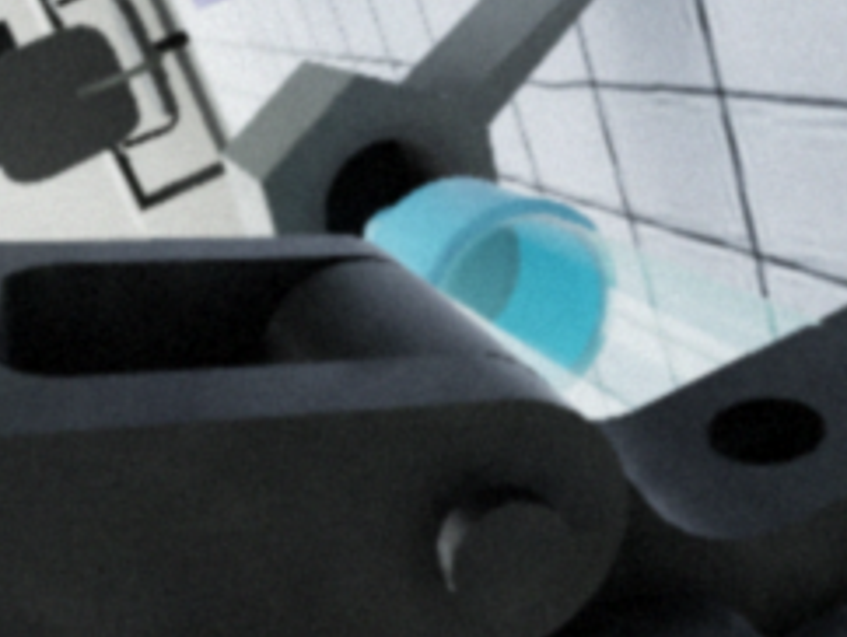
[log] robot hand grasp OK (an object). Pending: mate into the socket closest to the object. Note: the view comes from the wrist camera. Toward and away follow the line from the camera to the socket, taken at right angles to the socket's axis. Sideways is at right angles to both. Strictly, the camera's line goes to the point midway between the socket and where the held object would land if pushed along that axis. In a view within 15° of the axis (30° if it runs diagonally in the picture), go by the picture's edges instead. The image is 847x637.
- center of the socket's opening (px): [391, 209]
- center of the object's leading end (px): [390, 235]
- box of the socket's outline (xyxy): [324, 138, 456, 277]
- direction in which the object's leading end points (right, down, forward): [-0.33, -0.27, 0.90]
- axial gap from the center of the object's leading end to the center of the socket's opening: 4.1 mm
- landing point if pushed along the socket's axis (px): [382, 230]
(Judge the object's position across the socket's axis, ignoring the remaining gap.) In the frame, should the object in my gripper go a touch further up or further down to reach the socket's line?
up
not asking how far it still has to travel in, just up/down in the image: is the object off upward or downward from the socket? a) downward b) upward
a
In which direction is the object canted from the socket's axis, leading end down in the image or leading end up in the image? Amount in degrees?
1° down
